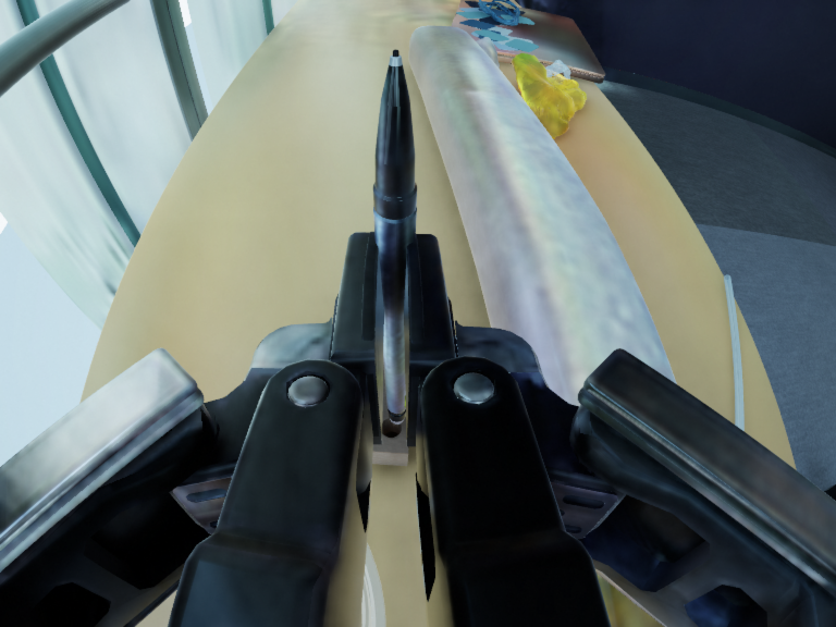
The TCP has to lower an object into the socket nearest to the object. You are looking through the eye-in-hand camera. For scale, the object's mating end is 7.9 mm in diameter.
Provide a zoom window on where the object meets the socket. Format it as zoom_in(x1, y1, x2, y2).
zoom_in(340, 360, 450, 470)
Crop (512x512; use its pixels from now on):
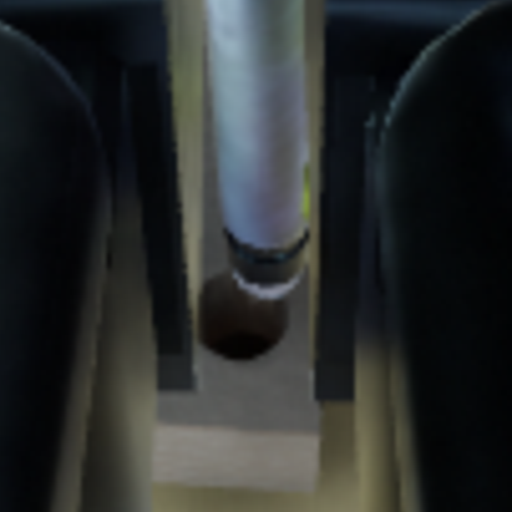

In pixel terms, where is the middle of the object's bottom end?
(268, 266)

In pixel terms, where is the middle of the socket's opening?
(239, 314)

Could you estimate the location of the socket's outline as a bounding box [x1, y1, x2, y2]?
[191, 268, 287, 361]

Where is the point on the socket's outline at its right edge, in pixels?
(288, 313)

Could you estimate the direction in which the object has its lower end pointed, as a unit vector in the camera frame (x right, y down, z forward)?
[-0.04, 0.54, 0.84]

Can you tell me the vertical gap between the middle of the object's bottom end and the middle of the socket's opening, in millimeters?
3.0

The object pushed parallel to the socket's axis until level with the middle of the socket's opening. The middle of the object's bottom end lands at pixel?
(268, 276)

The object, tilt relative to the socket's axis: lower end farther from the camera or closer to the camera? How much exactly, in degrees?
1° farther

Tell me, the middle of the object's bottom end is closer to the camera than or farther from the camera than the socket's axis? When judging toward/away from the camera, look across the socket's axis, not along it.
farther

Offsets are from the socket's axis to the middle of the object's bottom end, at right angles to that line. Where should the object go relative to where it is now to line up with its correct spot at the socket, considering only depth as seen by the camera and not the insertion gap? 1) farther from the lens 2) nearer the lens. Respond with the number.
2
